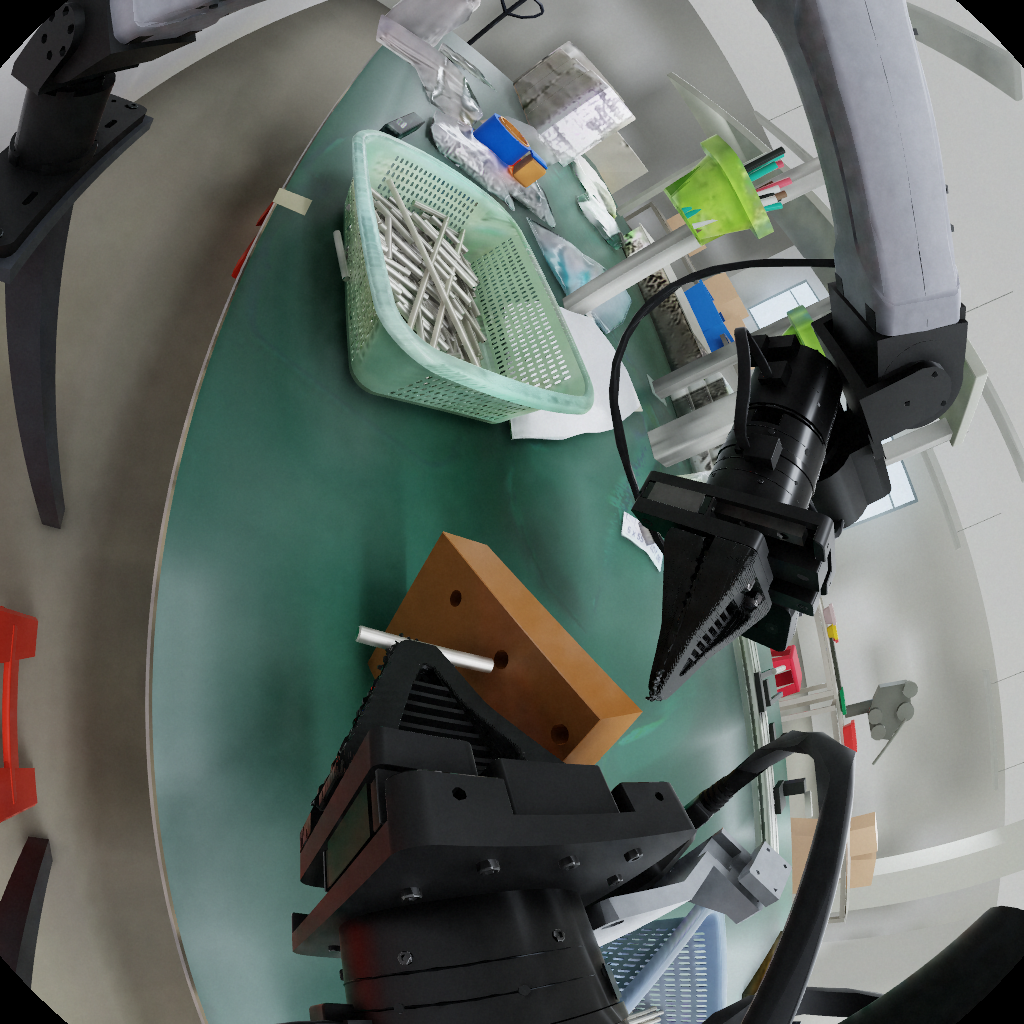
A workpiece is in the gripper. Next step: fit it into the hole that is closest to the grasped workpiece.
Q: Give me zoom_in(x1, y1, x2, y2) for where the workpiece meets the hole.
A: zoom_in(430, 600, 530, 700)
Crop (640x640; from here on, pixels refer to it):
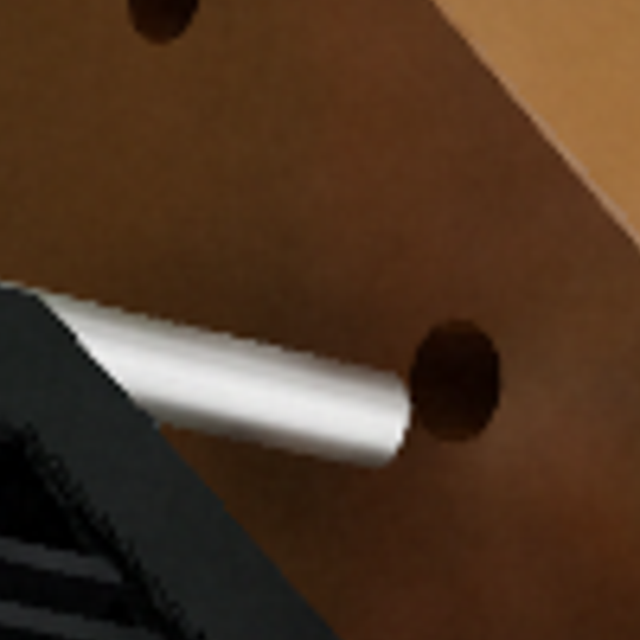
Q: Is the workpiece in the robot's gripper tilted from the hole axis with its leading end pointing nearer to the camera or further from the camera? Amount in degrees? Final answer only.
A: 16.4 deg nearer
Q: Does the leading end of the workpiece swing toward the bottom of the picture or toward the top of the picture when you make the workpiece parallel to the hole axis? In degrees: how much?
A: 8.0 deg up
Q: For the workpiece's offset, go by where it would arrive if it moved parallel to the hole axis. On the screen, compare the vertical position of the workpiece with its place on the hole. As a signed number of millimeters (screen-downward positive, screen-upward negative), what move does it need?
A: -2.8 mm
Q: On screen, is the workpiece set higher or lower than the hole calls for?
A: lower
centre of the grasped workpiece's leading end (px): x=390, y=422
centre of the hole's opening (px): x=455, y=381
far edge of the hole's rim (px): x=409, y=379
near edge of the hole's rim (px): x=502, y=383
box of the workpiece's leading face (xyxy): [365, 374, 415, 469]
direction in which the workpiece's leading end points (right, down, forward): [0.84, 0.33, 0.43]
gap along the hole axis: 3.7 mm
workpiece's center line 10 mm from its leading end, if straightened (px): x=272, y=416
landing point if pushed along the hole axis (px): x=431, y=424
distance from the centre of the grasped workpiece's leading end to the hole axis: 3.4 mm
